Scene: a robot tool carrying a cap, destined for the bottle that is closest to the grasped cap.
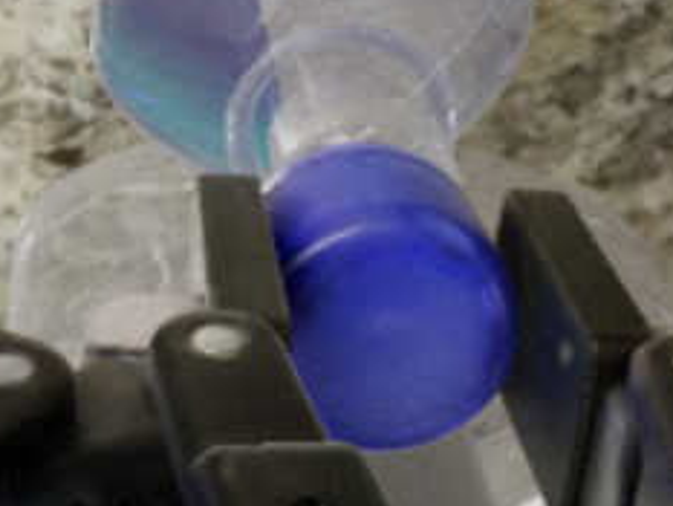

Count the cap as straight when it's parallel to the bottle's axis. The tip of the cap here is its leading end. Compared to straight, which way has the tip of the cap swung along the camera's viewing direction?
Away from the camera

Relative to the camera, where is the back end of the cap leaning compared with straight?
Toward the camera

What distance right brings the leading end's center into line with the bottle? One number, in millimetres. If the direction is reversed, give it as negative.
3.1

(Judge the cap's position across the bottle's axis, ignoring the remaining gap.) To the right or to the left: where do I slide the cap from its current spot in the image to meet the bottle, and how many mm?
To the right, 3.1 mm
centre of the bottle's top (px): [364, 200]
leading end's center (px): [355, 259]
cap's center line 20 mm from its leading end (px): [382, 328]
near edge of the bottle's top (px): [340, 119]
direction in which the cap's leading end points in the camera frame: [0.01, -0.30, 0.95]
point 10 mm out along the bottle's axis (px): [377, 243]
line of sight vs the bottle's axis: 34°
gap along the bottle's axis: 11.7 mm
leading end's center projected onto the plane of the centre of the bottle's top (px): [341, 207]
